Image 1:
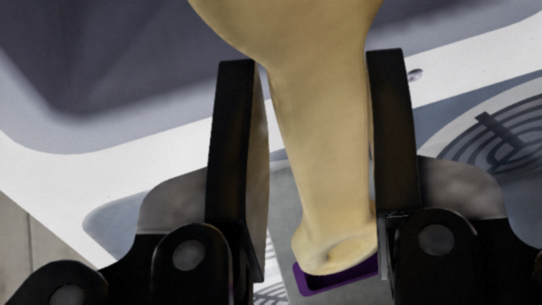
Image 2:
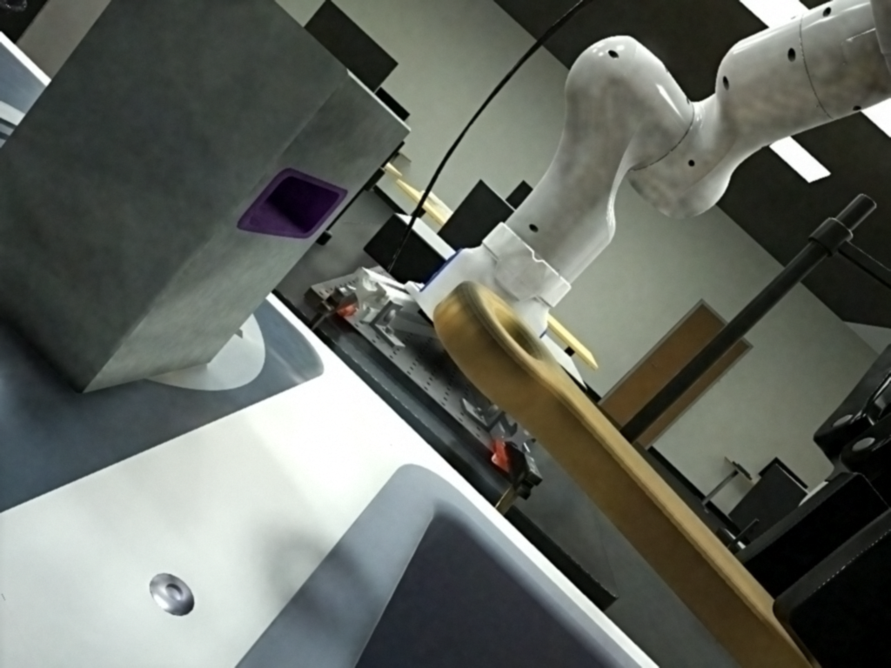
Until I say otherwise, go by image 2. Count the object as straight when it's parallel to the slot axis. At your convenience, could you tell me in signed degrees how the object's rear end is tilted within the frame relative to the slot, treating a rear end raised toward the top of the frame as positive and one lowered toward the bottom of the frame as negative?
-5°
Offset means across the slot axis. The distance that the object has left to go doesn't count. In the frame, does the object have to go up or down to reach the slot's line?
It has to go down in the frame.
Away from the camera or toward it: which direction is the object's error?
Away from the camera.
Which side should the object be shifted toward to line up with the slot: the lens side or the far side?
the lens side
